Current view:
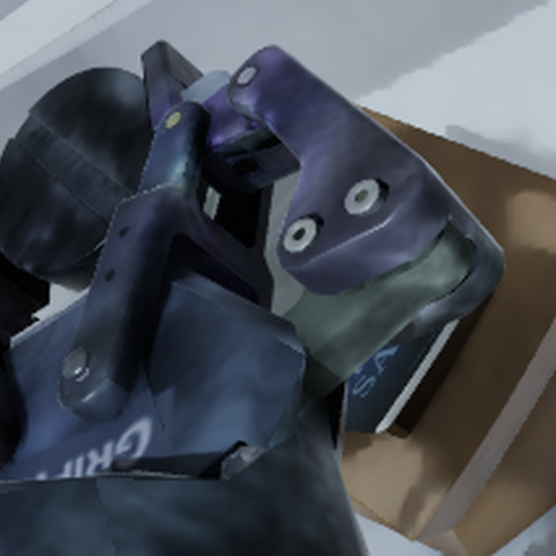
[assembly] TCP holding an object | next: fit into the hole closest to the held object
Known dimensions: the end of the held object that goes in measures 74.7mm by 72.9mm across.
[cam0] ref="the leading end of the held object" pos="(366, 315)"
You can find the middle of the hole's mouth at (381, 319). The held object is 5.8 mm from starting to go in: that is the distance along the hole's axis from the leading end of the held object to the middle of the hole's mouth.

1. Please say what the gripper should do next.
Tilt the object's back end 3° down in the image, pivoting on its leading end. Shift the object 4.3 mm toward the camera. Then guide it straight in.
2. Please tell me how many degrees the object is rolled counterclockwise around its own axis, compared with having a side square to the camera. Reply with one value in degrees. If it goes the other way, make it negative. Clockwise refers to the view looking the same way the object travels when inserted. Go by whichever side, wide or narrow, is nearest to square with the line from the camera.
-5
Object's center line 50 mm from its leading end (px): (308, 286)
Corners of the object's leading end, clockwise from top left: (348, 204), (487, 275), (382, 437), (256, 344)
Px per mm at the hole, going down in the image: 2.5
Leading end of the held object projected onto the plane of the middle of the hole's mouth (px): (372, 317)
